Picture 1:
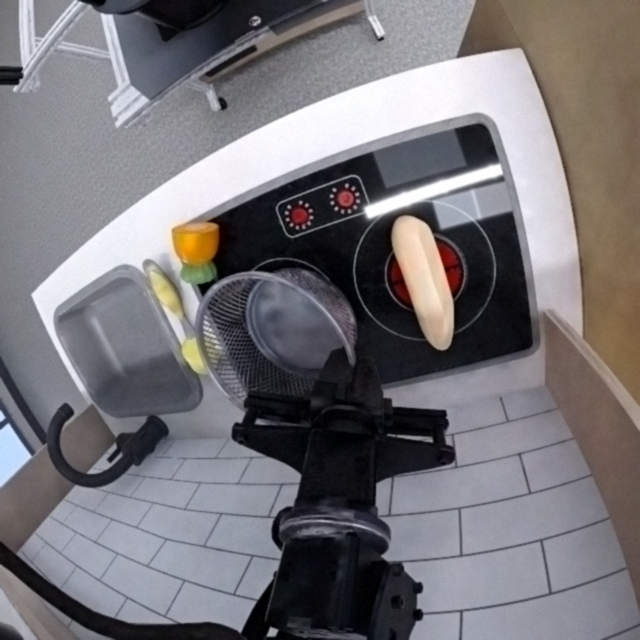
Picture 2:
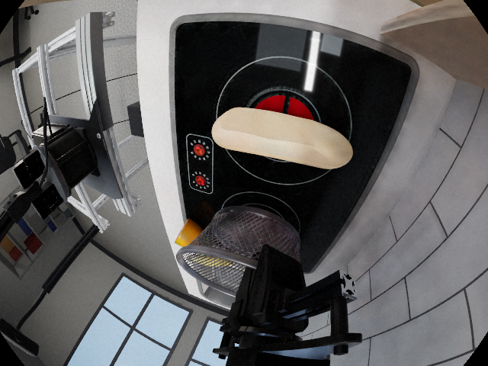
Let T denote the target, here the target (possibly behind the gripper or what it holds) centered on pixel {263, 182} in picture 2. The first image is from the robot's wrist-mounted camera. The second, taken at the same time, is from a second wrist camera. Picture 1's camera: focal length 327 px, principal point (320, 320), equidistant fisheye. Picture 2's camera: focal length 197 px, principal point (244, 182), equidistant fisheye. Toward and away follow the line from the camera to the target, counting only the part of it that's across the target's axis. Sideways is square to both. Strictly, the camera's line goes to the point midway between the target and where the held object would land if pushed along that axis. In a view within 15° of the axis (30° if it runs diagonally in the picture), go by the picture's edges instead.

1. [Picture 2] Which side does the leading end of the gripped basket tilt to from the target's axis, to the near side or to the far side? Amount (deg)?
8° to the near side

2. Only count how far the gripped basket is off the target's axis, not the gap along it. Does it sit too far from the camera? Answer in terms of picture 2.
Yes.
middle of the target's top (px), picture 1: (351, 287)
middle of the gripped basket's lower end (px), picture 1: (300, 324)
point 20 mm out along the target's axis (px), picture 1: (347, 296)
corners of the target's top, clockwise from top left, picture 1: (175, 237), (485, 118), (533, 349), (256, 406)
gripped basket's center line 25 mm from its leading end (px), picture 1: (285, 340)
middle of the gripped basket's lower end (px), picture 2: (255, 235)
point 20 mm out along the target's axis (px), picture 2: (257, 196)
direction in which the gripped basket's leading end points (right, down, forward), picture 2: [0.32, -0.67, 0.67]
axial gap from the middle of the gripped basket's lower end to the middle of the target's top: 32 mm
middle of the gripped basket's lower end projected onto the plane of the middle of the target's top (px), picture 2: (263, 212)
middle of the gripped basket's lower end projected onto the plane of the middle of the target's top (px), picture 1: (311, 307)

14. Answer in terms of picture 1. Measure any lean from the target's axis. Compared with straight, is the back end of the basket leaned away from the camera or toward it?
Away from the camera

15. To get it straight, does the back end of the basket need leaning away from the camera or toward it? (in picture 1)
Toward the camera
